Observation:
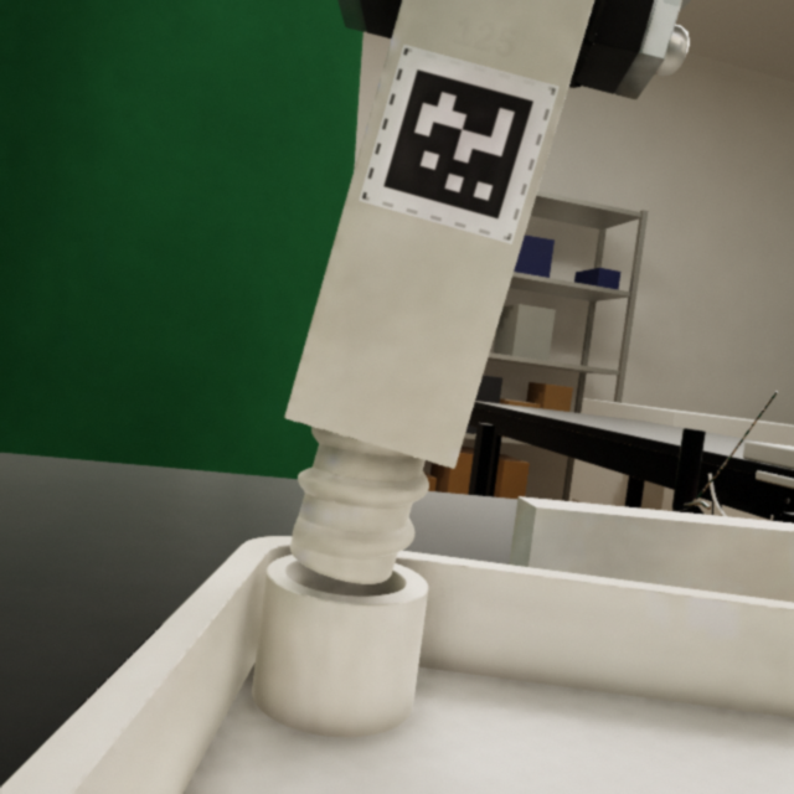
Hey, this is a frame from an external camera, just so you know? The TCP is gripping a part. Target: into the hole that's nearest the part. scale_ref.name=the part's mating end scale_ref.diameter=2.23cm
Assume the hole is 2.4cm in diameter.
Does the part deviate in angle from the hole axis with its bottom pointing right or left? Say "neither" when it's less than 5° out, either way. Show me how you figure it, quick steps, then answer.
Bottom at (339, 563)
50 mm back along its center line: (413, 311)
If it were straight, that would be at (372, 303)
The difference has a component of 41.4 px right
At about 5.33 px/mm, that's 41.4 / 5.33 = 7.8 mm
Its back end leans asin(7.8 / 50) = 9° that way, so its bottom points left
So: left
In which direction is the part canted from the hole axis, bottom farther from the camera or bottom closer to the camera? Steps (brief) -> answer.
If it were straight, the part would be seen about 74° from end-on
It's seen about 72° from end-on
Its back end leans 74 - 72 = 2° closer to the camera, so its bottom points farther from the camera
So: farther
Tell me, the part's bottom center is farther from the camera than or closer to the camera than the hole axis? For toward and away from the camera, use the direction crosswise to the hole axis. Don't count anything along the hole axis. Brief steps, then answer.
Bottom at (339, 563), hole at (346, 574)
Gap along the axis ≈ 4.3 mm
Pushed straight in, it lands at (336, 585)
Its miss has a component of 11.8 px closer to the camera
Scale that way ≈ 1.58 px/mm
Offset = 11.8 / 1.58 = 7.5 mm
So: closer
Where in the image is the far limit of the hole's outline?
(348, 558)
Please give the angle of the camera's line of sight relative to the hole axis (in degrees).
73
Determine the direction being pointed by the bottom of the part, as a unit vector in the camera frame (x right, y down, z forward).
[-0.28, 0.96, 0.06]
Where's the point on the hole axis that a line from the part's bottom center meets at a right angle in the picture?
(348, 554)
